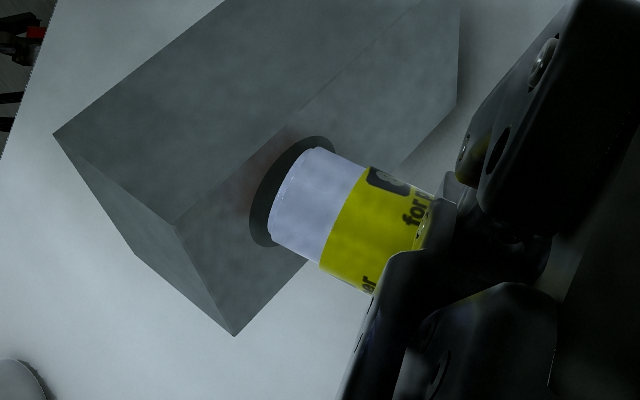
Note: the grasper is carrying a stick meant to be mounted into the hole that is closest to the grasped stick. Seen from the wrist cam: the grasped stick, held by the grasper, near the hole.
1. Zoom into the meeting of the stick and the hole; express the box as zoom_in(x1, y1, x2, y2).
zoom_in(150, 30, 470, 350)
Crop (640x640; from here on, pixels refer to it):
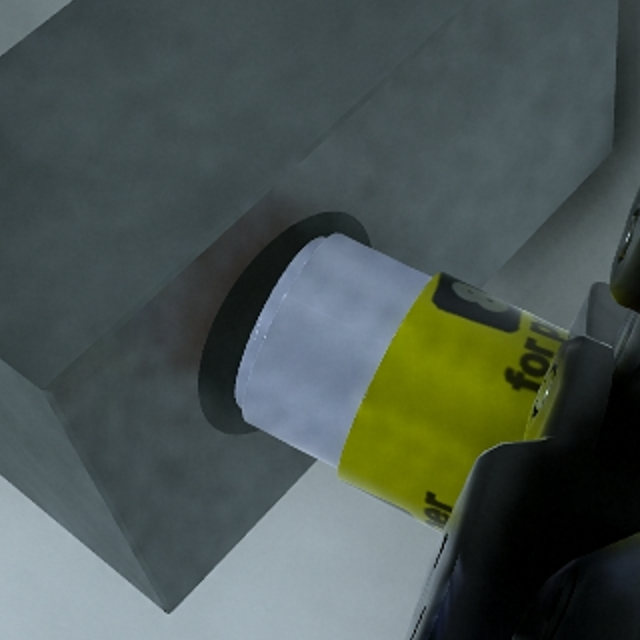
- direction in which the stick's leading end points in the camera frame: [-0.88, -0.44, 0.17]
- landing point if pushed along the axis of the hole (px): (257, 306)
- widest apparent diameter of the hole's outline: 252 px
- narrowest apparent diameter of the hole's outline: 127 px
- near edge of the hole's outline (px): (231, 288)

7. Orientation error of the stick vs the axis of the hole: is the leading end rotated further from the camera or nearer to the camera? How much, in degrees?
18.0° nearer

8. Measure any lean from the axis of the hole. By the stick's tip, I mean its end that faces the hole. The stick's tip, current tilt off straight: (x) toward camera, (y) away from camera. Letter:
x
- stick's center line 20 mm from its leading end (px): (419, 390)
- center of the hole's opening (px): (289, 325)
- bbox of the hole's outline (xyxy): [197, 211, 371, 434]
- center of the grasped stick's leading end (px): (279, 321)
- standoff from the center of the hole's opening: 4.1 mm
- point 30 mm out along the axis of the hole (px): (464, 438)
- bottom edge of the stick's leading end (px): (236, 406)

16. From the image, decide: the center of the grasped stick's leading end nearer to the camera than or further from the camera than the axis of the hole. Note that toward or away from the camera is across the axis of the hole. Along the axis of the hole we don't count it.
nearer

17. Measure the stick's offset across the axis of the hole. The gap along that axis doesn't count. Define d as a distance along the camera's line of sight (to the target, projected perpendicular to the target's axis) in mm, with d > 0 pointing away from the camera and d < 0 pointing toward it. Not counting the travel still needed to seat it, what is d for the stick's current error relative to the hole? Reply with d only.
-9.7
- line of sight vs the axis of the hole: 59.7°

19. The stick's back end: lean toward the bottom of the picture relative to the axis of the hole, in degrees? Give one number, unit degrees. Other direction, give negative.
-6.3

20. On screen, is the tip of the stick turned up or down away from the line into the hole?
down
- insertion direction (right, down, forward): [-0.74, -0.47, 0.47]
